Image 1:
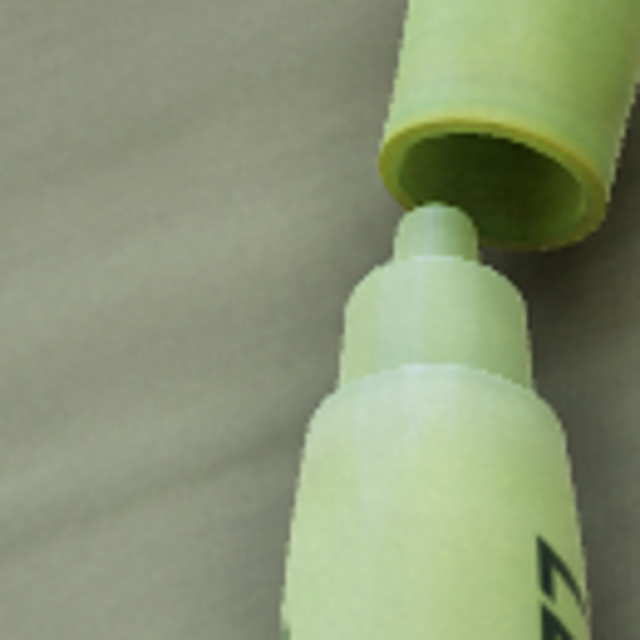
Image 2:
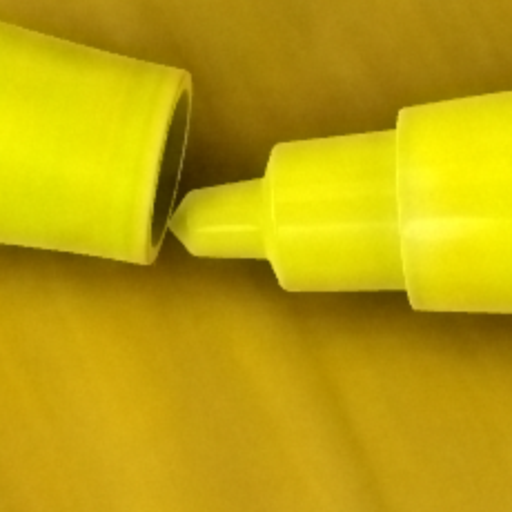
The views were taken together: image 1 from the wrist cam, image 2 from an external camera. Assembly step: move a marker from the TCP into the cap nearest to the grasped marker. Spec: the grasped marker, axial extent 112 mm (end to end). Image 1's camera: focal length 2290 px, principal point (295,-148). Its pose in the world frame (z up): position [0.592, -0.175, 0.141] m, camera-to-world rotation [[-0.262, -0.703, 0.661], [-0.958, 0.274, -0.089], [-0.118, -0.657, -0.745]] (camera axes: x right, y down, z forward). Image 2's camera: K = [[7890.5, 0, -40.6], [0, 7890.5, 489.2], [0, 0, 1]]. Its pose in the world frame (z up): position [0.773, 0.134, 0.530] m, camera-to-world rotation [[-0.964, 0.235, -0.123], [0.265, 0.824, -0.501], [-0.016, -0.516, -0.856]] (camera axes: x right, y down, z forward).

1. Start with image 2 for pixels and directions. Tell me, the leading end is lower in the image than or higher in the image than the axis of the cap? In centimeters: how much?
lower, 0.44 cm

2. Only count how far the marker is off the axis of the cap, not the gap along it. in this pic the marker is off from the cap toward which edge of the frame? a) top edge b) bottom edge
b

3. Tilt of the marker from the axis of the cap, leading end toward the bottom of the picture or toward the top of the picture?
down

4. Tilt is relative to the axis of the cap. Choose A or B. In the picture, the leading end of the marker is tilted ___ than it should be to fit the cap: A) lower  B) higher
A

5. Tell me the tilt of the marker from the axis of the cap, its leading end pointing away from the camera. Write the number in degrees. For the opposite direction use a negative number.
+1

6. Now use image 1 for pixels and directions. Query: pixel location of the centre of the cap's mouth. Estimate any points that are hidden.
(490,188)

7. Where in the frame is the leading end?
(436,206)

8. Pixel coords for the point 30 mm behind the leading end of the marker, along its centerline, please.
(435,598)

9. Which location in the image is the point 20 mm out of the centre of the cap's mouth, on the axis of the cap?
(429,458)

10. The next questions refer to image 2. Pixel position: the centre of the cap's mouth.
(169,168)

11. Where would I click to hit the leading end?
(166,225)

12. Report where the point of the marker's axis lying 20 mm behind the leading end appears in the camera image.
(418,208)

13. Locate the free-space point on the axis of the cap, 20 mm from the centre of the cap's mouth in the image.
(417,217)

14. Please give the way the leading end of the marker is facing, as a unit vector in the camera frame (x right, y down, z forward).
[-0.99, 0.06, 0.16]

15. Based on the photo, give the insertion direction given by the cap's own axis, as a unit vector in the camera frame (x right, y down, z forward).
[-0.97, -0.20, 0.14]

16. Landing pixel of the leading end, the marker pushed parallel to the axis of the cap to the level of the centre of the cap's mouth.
(158,223)

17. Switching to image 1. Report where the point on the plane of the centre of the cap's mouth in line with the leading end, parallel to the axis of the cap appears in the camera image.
(438,198)

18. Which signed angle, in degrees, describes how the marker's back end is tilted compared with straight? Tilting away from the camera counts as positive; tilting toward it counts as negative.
-11°

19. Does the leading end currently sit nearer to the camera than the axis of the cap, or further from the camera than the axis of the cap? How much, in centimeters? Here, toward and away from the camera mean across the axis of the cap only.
further, 0.30 cm

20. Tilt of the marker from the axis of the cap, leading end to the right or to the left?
left
